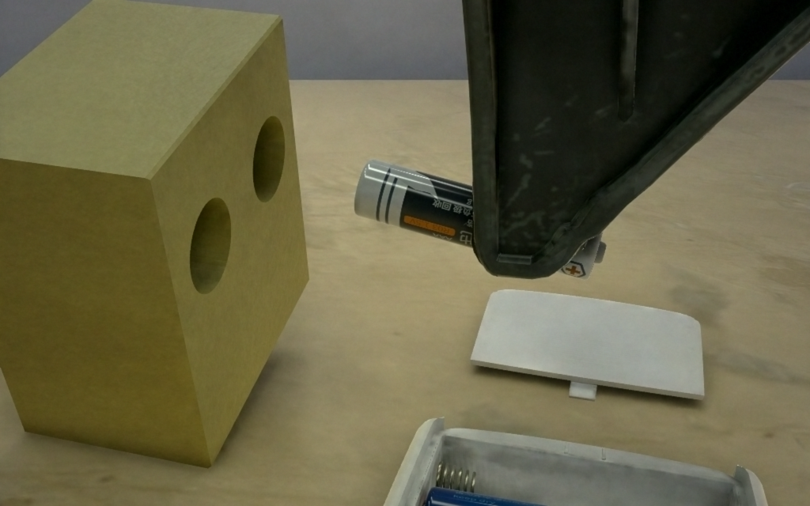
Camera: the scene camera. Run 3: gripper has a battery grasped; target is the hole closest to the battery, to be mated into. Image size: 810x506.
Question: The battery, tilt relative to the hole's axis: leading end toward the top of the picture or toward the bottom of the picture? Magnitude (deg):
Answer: 8° up
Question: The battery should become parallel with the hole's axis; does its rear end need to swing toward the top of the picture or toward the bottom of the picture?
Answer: Up
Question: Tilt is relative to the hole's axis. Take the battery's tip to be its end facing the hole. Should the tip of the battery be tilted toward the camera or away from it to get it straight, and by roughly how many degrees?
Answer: Away from the camera, 2°
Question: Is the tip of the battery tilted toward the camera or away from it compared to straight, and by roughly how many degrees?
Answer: Toward the camera, 2°
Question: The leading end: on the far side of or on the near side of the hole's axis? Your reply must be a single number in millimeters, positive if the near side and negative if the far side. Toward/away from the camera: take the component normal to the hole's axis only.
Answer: -1.2
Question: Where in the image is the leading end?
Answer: (362, 186)
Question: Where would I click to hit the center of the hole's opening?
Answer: (269, 159)
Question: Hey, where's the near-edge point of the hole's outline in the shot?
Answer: (253, 157)
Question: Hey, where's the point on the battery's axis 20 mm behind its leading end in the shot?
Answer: (470, 216)
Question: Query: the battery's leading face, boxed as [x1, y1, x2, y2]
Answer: [352, 157, 372, 214]
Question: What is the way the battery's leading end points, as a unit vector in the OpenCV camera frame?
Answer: [-0.95, -0.27, 0.16]
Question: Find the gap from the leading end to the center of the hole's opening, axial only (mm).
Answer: 17.4
